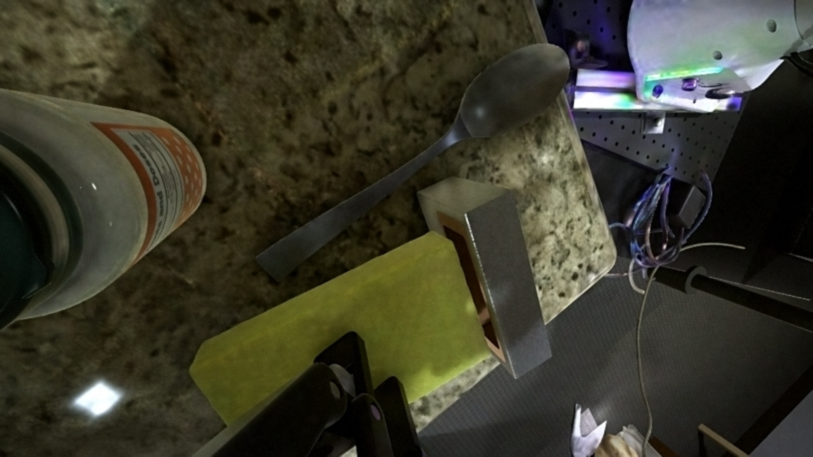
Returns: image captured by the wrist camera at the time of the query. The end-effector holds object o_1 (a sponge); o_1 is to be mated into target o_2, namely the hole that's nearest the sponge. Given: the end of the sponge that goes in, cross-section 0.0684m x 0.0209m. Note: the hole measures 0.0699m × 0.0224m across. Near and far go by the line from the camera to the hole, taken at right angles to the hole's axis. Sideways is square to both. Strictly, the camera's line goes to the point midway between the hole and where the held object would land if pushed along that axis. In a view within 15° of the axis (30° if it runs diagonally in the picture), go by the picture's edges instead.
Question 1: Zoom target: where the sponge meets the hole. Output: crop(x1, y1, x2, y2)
crop(210, 77, 590, 457)
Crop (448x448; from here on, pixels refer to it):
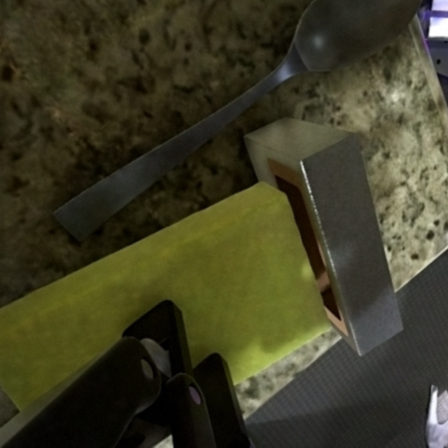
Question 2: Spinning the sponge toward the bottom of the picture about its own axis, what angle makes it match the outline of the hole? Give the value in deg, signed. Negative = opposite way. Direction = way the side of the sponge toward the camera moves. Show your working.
Across its leading end, its midline runs from [275, 185] to [321, 315]
Matched to the hole, that would run from [277, 186] to [319, 313]
So it's rolled about 3° toward the top of the picture
Answer: 3
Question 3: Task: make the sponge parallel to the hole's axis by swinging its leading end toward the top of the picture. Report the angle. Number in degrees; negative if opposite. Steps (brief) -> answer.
Leading end at [300, 254]
50 mm back along its center line: [193, 312]
If it were straight, that would be at [194, 312]
The difference has a component of 0.6 px toward the top of the picture
At about 2.6 px/mm, that's 0.6 / 2.6 = 0.2 mm
Its back end leans asin(0.2 / 50) = 0° that way
Answer: 0
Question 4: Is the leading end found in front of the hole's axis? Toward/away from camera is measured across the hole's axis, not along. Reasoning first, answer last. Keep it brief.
Leading end at [300, 254], hole at [308, 249]
Gap along the axis ≈ 5.5 mm
Pushed straight in, it lands at [311, 248]
Its miss has a component of 2.7 px toward the viewer
Scale that way ≈ 0.69 px/mm
Offset = 2.7 / 0.69 = 3.9 mm
Answer: yes
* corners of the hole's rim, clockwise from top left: [274, 173], [299, 187], [342, 323], [315, 297]
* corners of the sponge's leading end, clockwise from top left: [265, 179], [287, 191], [334, 328], [310, 304]
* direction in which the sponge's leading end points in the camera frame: [0.88, -0.42, 0.21]
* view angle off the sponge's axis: 74°
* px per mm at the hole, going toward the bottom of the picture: 2.4
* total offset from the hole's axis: 3.9 mm
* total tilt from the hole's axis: 0°
